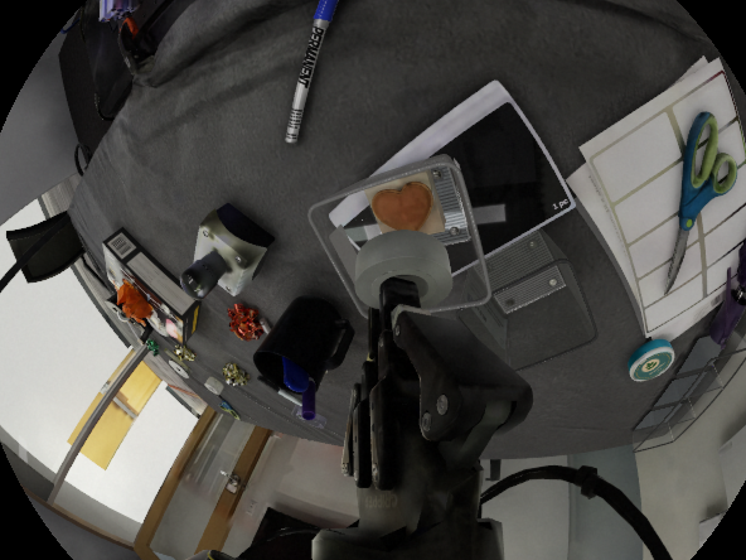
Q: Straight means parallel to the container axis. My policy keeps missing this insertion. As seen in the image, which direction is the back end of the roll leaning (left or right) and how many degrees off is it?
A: Right, 17.2 degrees
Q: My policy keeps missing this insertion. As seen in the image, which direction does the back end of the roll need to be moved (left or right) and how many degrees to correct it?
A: Left, 17.2 degrees
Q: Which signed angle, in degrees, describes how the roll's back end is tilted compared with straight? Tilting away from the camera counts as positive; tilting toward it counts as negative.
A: +13.7°
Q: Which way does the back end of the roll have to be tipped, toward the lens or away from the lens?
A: Toward the lens
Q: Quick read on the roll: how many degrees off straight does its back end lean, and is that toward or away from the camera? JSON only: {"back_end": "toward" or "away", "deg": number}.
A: {"back_end": "away", "deg": 13.7}
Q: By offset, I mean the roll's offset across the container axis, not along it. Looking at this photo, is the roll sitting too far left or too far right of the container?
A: It's sitting too far right.
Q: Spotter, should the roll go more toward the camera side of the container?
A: No
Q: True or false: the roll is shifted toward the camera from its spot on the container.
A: True
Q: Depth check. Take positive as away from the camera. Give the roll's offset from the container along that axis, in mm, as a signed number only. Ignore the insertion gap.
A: -3.9
